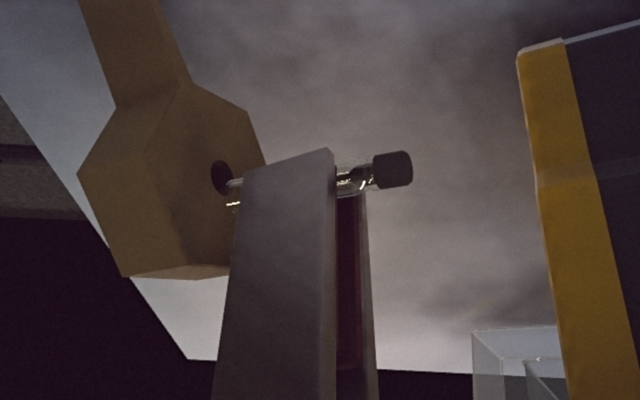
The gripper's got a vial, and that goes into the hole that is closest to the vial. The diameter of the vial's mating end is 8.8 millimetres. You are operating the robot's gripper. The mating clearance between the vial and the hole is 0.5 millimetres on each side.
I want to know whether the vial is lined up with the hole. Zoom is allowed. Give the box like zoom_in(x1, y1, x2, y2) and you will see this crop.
zoom_in(150, 110, 280, 240)
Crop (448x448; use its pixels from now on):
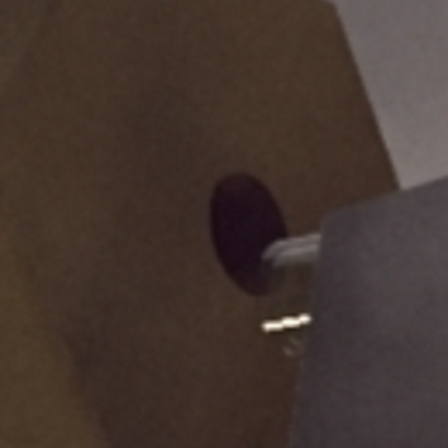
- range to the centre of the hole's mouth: 14.2 cm
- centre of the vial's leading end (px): [286, 299]
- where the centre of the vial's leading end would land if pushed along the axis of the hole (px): [263, 305]
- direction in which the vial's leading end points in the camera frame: [-0.88, 0.13, 0.46]
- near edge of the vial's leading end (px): [251, 309]
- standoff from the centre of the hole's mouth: 2.1 mm
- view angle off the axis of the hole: 55°
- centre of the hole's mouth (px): [250, 234]
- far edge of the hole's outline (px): [286, 226]
